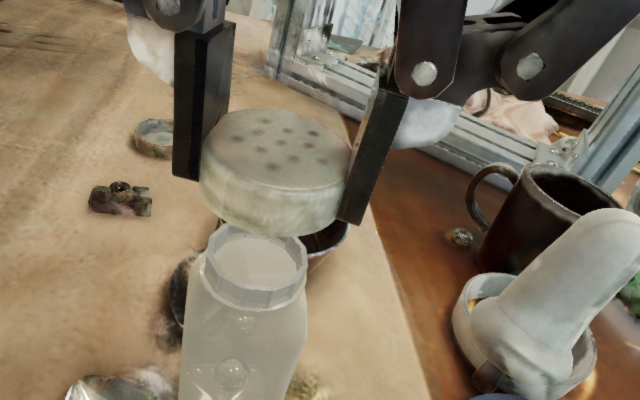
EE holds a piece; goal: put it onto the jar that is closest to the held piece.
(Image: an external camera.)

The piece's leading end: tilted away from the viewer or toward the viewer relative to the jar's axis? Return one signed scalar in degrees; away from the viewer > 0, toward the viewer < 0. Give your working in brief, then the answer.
If it were straight, the piece would be seen about 55° from end-on
It's seen about 54° from end-on
Its top leans 55 - 54 = 1° toward the viewer, so its leading end points away from the viewer
So: 1
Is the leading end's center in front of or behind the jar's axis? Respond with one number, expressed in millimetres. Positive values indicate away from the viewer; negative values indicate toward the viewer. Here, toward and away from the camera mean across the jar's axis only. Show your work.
Leading end at (272, 190), jar at (258, 251)
Gap along the axis ≈ 31.9 mm
Pushed straight on, it lands at (254, 267)
Its miss has a component of 16.7 px toward the viewer
Scale that way ≈ 2.11 px/mm
Offset = 16.7 / 2.11 = 7.9 mm
So: -7.9
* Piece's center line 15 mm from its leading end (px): (281, 146)
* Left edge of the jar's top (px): (207, 240)
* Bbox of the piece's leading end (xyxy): [197, 152, 341, 239]
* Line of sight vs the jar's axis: 46 degrees
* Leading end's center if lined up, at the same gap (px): (276, 175)
